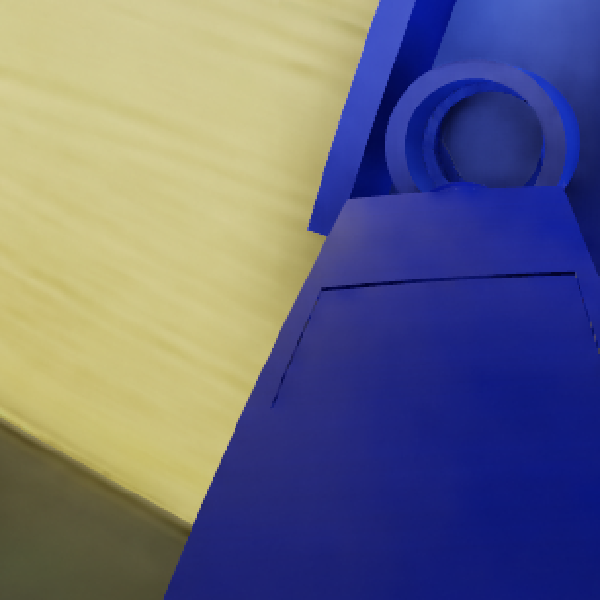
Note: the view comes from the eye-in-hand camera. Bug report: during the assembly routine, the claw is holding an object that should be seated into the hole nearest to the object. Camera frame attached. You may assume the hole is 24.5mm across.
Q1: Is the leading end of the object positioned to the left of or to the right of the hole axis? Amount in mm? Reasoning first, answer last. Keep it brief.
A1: Leading end at [462, 236], hole at [473, 147]
Gap along the axis ≈ 5.2 mm
Pushed straight in, it lands at [468, 232]
Its miss has a component of 5.1 px to the left
Scale that way ≈ 5.68 px/mm
Offset = 5.1 / 5.68 = 0.9 mm
So: 0.9 mm left

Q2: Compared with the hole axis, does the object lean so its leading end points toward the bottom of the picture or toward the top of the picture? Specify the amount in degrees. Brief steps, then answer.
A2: Leading end at [462, 236]
50 mm back along its center line: [457, 359]
If it were straight, that would be at [366, 299]
The difference has a component of 61.1 px toward the bottom of the picture
At about 8.16 px/mm, that's 61.1 / 8.16 = 7.5 mm
Its back end leans asin(7.5 / 50) = 9° that way, so its leading end points toward the top of the picture
So: 9 degrees up

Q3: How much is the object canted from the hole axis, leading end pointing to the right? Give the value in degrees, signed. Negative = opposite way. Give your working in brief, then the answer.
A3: Leading end at [462, 236]
50 mm back along its center line: [457, 359]
If it were straight, that would be at [366, 299]
The difference has a component of 85.3 px to the right
At about 8.25 px/mm, that's 85.3 / 8.25 = 10.3 mm
Its back end leans asin(10.3 / 50) = 12° that way, so its leading end points to the left
So: -12

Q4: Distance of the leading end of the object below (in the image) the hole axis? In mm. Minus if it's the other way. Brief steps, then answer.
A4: Leading end at [462, 236], hole at [473, 147]
Gap along the axis ≈ 5.2 mm
Pushed straight in, it lands at [468, 232]
Its miss has a component of 85.3 px toward the bottom of the picture
Scale that way ≈ 5.56 px/mm
Offset = 85.3 / 5.56 = 15.3 mm
So: 15.3

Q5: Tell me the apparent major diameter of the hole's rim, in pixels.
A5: 141

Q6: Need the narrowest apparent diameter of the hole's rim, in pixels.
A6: 136

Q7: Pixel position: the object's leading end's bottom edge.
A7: [462, 291]

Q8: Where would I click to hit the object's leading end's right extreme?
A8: [522, 234]

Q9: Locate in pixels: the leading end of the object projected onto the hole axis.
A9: [466, 148]

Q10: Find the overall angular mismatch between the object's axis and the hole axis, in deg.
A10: 15
